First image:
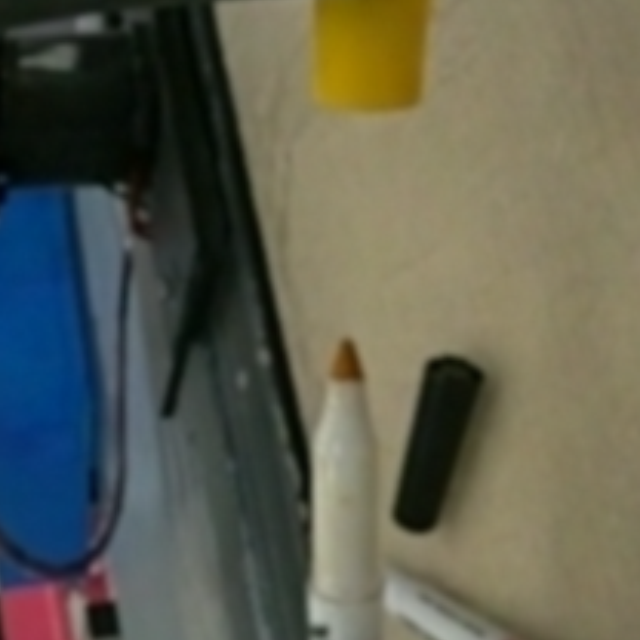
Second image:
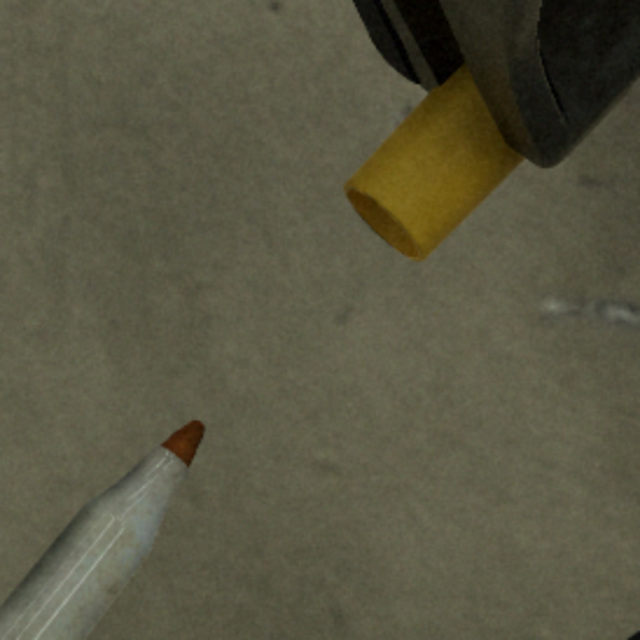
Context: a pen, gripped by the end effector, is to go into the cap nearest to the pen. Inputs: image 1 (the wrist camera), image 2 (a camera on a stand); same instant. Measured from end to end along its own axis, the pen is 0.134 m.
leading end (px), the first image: [347, 338]
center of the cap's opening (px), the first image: [368, 97]
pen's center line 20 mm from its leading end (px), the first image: [347, 490]
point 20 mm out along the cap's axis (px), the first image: [364, 272]
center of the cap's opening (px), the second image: [383, 223]
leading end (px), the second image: [201, 422]
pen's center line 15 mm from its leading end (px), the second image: [106, 543]
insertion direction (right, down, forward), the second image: [0.68, -0.70, 0.22]
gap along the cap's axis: 27.1 mm
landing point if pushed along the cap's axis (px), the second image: [391, 223]
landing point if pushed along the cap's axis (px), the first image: [351, 103]
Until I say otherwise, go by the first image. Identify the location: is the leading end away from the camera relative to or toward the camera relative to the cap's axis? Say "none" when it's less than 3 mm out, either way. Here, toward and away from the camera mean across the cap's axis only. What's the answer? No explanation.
none
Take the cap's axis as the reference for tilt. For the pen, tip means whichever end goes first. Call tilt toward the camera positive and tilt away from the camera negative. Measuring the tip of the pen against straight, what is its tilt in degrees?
-6°
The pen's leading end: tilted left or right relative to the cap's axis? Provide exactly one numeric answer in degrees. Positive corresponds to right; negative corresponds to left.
-1
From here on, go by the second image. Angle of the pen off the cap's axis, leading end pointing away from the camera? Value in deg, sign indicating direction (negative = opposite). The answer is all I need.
+3
